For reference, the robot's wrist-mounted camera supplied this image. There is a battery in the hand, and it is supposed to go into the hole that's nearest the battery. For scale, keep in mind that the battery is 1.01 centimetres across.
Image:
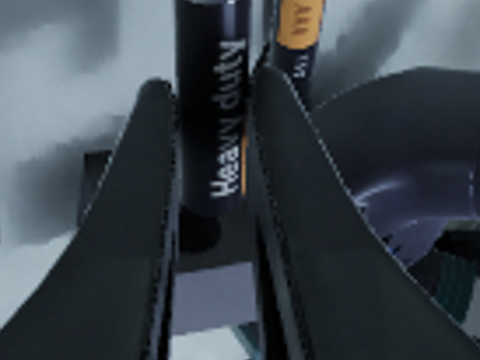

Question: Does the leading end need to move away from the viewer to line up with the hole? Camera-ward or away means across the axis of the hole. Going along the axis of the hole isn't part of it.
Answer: Yes
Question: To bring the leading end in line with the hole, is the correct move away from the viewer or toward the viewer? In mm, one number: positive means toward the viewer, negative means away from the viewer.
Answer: -5.1
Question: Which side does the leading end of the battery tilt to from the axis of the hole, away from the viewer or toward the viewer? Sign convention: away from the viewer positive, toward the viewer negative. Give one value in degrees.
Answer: -4
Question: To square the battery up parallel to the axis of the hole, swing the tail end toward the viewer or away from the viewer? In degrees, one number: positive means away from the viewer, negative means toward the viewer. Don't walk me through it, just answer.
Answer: -4
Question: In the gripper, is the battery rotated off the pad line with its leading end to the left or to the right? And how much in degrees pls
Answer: 0°
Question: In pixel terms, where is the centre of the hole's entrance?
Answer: [192, 229]
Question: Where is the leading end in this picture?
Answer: [211, 199]
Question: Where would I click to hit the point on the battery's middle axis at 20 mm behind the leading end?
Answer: [212, 113]
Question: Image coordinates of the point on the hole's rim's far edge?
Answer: [200, 207]
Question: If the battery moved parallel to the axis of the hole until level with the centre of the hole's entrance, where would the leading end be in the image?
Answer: [192, 253]
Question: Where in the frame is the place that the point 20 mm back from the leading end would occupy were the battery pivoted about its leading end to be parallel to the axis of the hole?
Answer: [236, 126]
